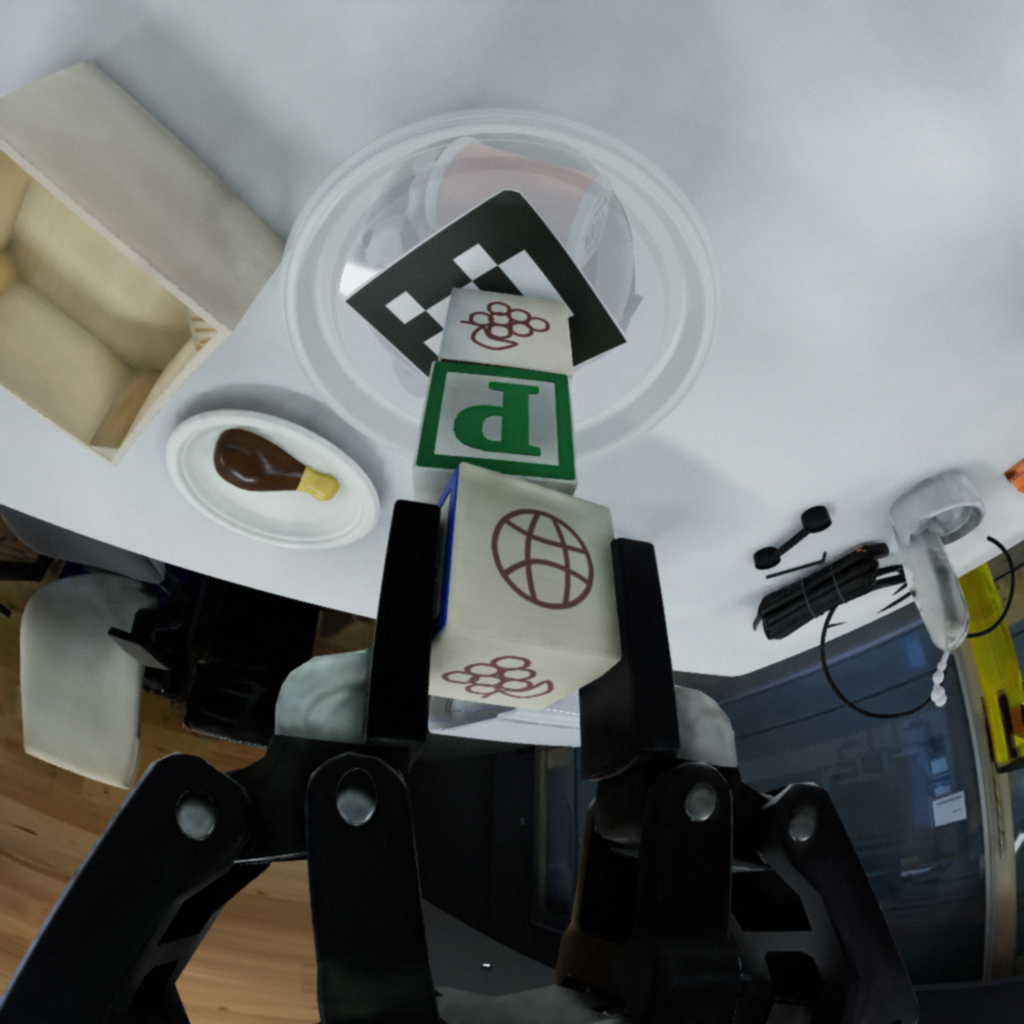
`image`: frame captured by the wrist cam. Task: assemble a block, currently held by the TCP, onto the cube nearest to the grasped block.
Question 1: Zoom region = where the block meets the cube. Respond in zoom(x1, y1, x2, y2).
zoom(370, 390, 740, 760)
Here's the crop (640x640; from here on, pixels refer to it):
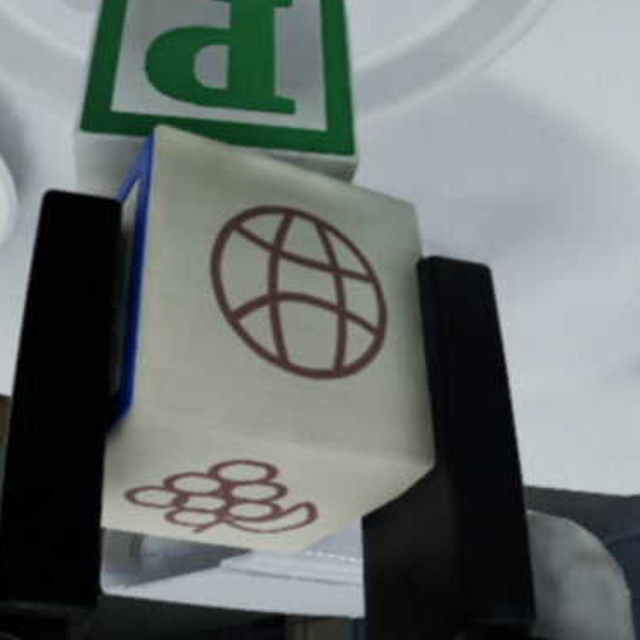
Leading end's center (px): (233, 243)
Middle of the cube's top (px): (205, 225)
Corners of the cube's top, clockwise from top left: (69, 133), (363, 160), (309, 295), (80, 277)
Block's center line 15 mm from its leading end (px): (232, 363)
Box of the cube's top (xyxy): [69, 133, 363, 295]
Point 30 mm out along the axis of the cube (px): (192, 483)
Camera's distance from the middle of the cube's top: 9.9 cm
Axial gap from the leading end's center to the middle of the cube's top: 3.3 mm
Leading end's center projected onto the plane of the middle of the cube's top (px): (234, 217)
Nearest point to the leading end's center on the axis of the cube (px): (204, 250)
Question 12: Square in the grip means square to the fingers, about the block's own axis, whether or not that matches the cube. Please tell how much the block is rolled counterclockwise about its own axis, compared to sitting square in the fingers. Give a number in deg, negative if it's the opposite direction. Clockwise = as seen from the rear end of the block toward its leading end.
-11
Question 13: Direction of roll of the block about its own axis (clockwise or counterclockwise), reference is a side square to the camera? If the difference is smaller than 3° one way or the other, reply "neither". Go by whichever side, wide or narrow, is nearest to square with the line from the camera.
Clockwise
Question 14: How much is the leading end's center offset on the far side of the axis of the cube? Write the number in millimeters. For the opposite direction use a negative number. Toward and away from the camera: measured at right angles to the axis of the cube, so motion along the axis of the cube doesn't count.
-1.9
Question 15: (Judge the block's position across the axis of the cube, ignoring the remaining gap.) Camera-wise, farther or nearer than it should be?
Nearer
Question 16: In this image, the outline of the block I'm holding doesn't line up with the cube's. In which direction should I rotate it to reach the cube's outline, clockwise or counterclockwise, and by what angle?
Counterclockwise, 18°.
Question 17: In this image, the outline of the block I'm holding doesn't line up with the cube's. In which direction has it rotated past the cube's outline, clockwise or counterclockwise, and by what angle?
Clockwise, 18°.
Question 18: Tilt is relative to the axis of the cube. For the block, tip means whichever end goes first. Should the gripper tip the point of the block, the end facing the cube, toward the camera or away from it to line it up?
Toward the camera
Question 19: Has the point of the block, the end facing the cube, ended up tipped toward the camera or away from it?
Away from it
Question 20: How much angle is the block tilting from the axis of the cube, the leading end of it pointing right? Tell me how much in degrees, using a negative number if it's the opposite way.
-1
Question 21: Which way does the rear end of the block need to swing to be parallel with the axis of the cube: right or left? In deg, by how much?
Left, 1°
